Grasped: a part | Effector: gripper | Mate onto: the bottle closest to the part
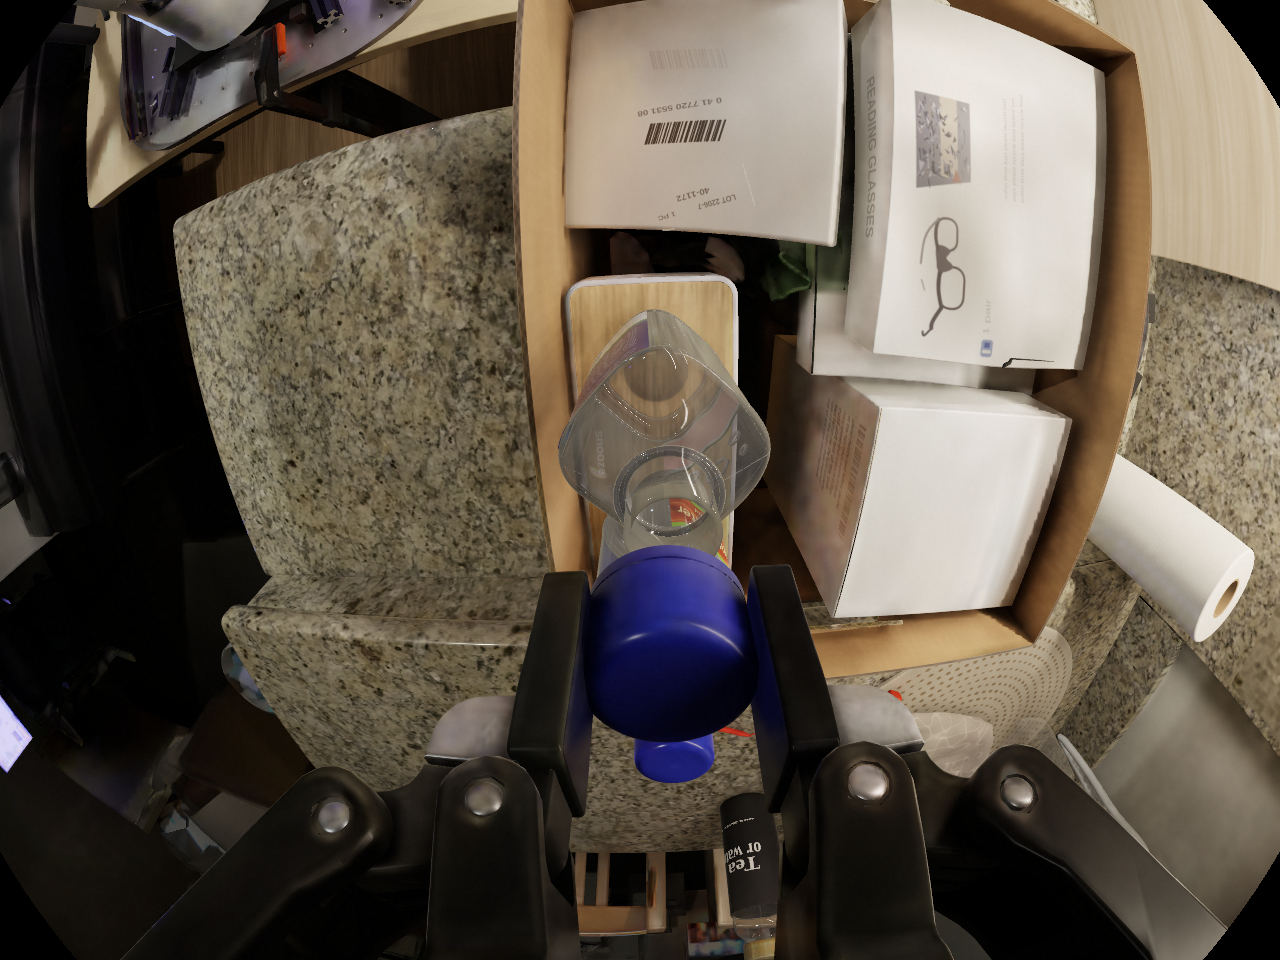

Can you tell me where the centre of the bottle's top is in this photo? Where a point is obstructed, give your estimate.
(673, 536)
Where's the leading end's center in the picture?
(666, 611)
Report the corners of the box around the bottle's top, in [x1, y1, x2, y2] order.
[623, 492, 723, 576]
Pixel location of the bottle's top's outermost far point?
(676, 576)
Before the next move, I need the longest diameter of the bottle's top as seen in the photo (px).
101 px
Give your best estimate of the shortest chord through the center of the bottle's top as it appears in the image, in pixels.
84 px
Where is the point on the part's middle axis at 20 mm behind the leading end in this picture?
(669, 686)
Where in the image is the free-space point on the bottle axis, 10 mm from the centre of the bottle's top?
(675, 558)
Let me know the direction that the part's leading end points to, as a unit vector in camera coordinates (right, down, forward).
[0.02, -0.41, 0.91]
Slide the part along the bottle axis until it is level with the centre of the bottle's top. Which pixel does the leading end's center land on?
(661, 524)
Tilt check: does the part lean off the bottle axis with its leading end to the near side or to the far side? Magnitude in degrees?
far side, 2 degrees
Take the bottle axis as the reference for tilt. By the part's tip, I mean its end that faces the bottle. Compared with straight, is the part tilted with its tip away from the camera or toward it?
It's tilted with its tip away from the camera.
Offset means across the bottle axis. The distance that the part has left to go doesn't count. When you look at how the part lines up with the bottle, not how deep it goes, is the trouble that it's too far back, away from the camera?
No
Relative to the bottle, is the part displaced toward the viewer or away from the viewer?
Toward the viewer
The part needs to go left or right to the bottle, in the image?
Right
